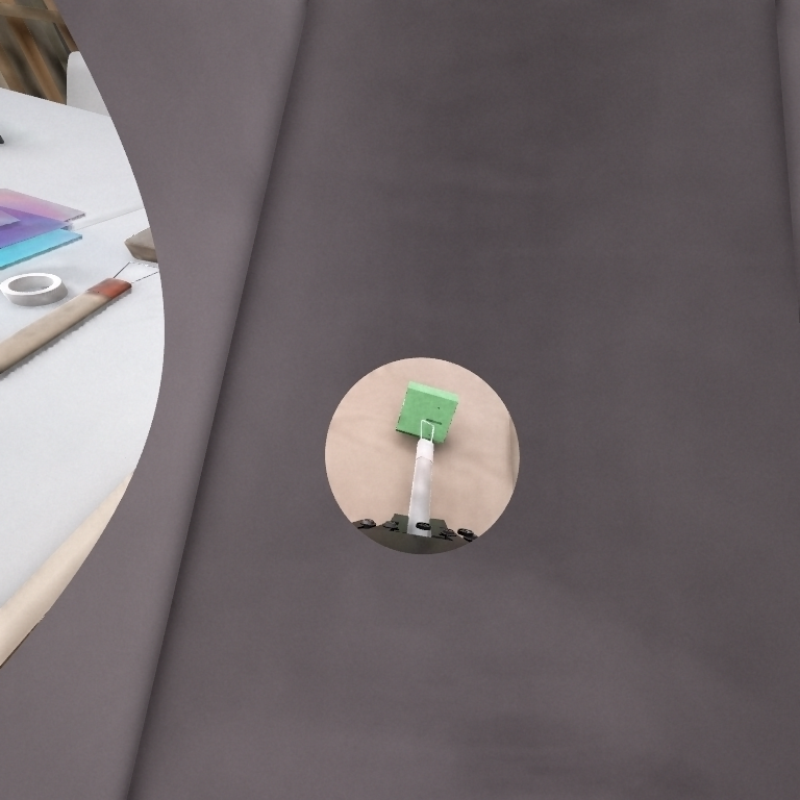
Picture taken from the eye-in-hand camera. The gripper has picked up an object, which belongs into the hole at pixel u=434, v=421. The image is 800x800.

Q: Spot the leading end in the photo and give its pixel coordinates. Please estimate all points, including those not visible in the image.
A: [427, 422]

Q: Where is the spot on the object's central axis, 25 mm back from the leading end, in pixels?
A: [426, 441]

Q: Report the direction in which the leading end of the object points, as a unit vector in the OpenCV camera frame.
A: [0.13, -0.53, 0.84]

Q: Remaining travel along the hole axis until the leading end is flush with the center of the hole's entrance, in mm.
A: 1 mm

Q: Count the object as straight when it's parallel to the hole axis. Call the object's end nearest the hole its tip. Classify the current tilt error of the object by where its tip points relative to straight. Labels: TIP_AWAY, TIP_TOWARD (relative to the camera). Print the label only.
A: TIP_TOWARD

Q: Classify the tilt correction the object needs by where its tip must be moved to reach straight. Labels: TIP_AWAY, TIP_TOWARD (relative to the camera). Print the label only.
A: TIP_AWAY

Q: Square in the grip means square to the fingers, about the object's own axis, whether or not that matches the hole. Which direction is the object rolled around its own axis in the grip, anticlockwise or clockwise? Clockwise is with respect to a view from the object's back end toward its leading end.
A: Clockwise

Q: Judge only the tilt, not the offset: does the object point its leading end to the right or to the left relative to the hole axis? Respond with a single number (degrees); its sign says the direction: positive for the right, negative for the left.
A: 1

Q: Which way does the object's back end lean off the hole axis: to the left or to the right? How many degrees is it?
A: 1° left

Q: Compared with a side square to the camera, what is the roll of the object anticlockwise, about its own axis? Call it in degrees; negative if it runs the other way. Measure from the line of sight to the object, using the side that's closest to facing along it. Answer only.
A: -26

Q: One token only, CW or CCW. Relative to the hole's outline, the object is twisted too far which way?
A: CW

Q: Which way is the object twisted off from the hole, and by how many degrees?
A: Clockwise, 14°
